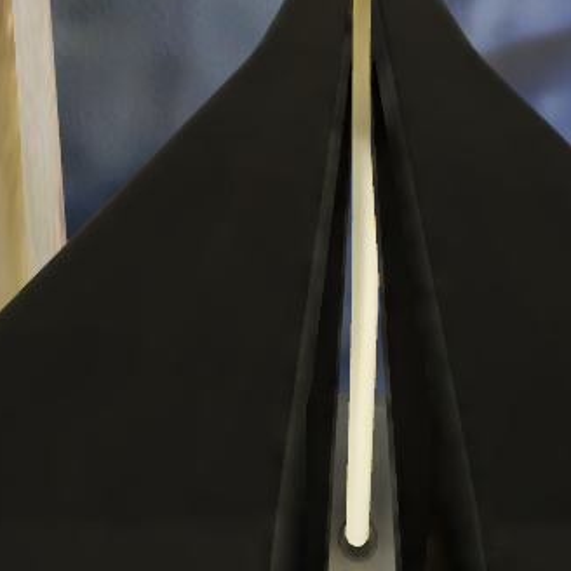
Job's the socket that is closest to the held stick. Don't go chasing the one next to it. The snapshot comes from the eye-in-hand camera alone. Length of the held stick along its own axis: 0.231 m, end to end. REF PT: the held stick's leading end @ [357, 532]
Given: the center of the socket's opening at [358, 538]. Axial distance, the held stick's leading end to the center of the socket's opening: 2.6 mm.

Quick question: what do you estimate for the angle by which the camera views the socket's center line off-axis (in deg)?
24.0
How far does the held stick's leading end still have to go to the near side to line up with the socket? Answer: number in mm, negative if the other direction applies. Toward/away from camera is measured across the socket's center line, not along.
-0.3
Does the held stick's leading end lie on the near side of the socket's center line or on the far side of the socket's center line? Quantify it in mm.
0.3 mm to the near side
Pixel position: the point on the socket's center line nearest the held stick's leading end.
[358, 529]
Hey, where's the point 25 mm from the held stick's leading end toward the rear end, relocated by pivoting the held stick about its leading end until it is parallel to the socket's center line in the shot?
[357, 440]
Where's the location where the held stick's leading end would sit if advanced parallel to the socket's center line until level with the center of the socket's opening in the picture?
[357, 541]
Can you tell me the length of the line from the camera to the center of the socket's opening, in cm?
20.6 cm
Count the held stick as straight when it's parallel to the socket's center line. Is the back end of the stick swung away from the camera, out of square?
Yes
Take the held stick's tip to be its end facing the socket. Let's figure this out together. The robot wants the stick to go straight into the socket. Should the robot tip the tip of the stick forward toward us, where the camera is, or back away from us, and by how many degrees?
Back away from us, 2.3 degrees.
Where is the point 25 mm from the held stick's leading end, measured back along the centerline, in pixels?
[358, 432]
